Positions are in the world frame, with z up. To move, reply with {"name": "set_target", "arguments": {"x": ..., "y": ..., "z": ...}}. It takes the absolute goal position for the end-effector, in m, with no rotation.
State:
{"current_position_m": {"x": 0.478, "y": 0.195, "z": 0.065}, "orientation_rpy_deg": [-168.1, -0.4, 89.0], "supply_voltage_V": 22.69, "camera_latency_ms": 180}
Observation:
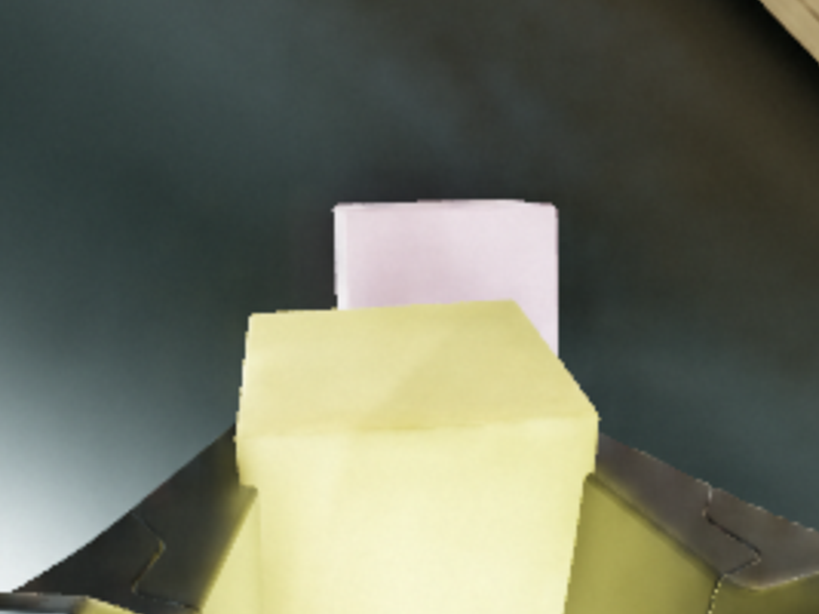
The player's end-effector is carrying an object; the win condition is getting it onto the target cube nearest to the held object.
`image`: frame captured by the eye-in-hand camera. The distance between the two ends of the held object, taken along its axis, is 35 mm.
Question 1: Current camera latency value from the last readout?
180 ms

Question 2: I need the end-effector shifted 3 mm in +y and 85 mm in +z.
{"name": "set_target", "arguments": {"x": 0.478, "y": 0.198, "z": 0.150}}
